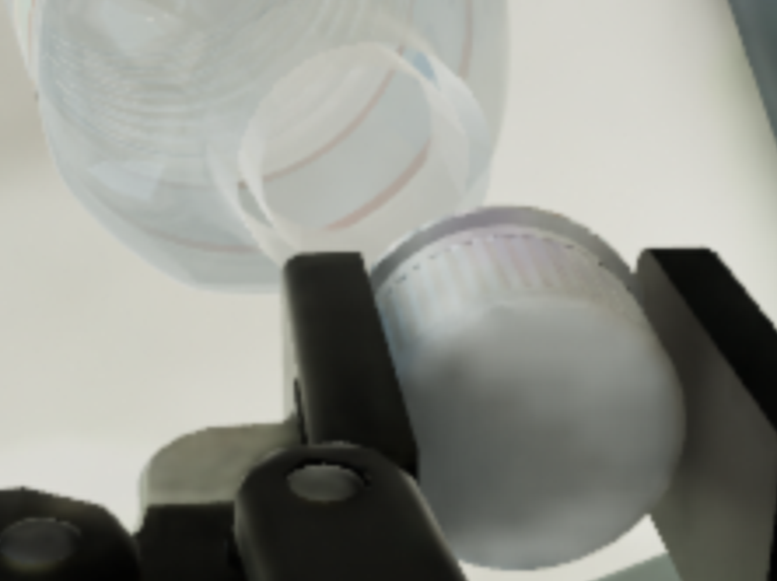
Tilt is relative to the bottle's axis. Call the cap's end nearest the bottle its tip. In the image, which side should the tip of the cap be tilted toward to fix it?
Left
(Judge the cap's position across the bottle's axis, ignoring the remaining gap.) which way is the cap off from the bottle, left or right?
right
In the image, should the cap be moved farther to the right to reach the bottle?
No
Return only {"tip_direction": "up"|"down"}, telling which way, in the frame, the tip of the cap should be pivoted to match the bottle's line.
{"tip_direction": "down"}
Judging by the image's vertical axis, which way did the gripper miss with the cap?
Down
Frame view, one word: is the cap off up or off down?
down
